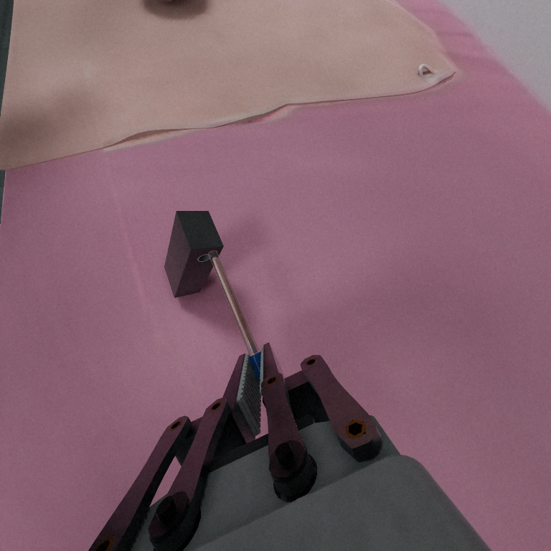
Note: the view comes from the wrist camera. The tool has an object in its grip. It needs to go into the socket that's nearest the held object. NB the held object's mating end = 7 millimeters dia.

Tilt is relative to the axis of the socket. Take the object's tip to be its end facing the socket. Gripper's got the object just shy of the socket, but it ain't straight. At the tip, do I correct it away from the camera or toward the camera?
Away
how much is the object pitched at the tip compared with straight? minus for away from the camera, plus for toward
+7°
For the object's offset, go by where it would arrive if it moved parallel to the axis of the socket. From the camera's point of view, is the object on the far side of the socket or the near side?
The near side
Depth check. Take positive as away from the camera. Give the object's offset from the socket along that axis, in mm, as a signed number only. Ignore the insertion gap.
-9.8
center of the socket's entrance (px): [204, 258]
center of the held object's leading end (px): [212, 251]
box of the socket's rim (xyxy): [198, 254, 210, 261]
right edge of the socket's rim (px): [210, 255]
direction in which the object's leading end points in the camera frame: [-0.42, -0.89, 0.18]
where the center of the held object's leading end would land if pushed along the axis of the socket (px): [211, 249]
